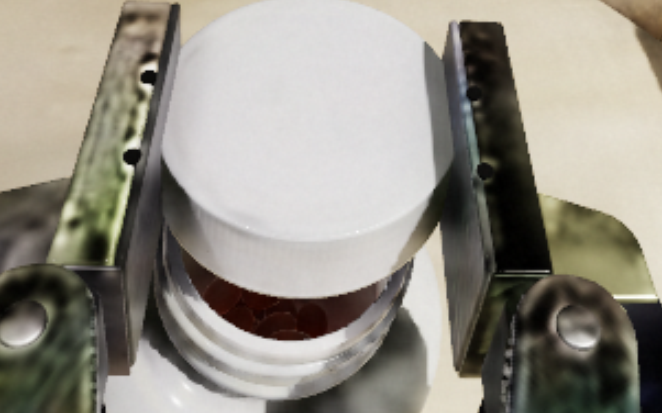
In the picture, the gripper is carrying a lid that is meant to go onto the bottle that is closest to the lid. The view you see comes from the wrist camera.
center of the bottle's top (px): [291, 220]
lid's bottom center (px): [305, 157]
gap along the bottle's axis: 10.6 mm
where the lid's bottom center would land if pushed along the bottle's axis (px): [295, 196]
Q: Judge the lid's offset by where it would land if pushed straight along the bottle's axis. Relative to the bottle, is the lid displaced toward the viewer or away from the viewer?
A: Away from the viewer
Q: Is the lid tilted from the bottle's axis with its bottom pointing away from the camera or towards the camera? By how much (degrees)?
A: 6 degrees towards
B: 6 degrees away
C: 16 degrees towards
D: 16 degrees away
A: A
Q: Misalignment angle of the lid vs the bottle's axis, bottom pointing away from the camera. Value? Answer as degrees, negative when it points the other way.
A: -6
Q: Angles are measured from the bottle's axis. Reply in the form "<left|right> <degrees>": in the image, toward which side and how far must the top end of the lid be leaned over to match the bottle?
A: right 6
